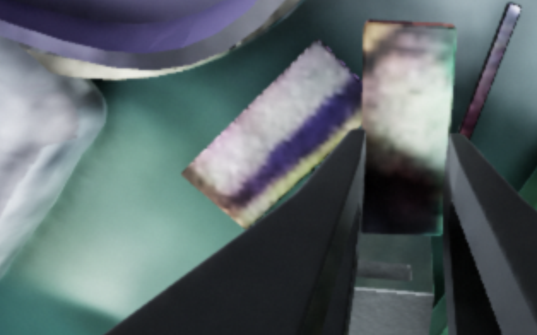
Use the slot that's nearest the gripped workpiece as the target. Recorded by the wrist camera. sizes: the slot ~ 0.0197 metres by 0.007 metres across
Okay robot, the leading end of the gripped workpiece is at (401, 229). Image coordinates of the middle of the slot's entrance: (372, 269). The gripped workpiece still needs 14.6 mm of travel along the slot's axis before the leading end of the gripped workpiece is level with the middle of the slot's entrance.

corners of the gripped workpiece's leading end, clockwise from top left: (361, 221), (441, 223), (442, 237), (359, 234)
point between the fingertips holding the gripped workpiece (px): (405, 153)
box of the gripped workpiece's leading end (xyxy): [359, 221, 442, 237]
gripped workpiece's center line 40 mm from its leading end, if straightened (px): (420, 58)

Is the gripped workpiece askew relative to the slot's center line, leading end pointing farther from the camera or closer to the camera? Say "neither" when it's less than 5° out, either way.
neither

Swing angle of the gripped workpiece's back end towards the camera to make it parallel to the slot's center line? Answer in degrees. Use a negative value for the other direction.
0.3

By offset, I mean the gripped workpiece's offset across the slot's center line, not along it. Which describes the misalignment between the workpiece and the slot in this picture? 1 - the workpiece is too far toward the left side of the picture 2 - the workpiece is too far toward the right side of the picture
2

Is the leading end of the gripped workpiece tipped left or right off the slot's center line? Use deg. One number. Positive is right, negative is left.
3.5

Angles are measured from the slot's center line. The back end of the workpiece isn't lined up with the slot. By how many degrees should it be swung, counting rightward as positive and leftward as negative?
+3.5°

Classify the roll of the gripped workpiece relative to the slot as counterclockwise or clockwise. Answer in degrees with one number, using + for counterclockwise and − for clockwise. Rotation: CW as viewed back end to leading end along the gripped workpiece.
0.8

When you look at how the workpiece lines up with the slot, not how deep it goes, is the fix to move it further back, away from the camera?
Yes

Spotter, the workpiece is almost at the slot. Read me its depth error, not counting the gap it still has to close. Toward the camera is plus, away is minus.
+4.7 mm
